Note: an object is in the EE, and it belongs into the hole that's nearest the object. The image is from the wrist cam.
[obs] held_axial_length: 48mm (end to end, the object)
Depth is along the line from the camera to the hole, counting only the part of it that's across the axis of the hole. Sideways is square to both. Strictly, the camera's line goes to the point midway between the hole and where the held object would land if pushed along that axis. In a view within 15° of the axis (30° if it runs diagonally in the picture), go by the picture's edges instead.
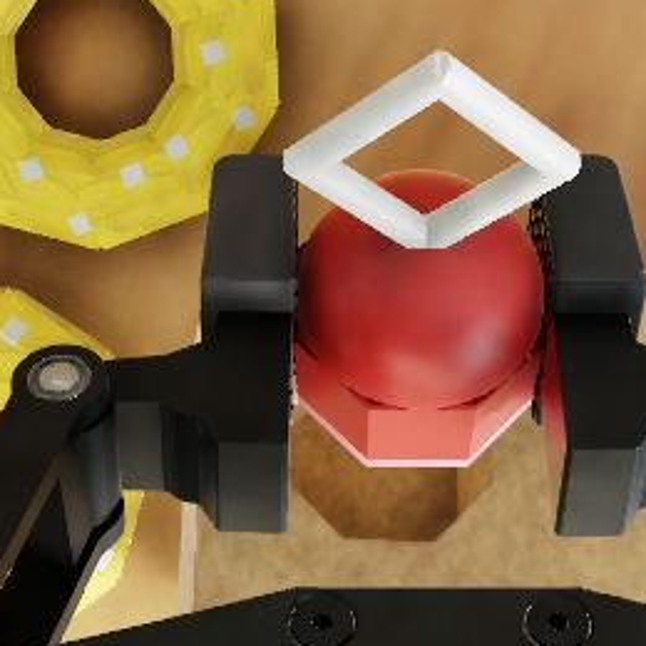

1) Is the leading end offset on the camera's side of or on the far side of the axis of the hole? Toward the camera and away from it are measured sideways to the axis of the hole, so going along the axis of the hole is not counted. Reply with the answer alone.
Camera's side

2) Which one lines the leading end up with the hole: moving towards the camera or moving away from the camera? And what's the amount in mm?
Away, 2.6 mm

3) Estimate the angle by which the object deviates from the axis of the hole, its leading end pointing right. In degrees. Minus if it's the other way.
8

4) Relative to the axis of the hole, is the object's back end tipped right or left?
Left

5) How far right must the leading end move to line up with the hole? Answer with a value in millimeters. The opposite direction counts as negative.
0.4
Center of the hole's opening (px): (386, 435)
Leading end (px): (413, 358)
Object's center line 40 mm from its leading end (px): (434, 126)
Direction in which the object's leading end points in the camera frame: [0.00, 0.56, 0.83]
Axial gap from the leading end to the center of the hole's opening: 25.2 mm
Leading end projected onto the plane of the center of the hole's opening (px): (373, 454)
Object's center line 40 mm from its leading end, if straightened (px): (503, 143)
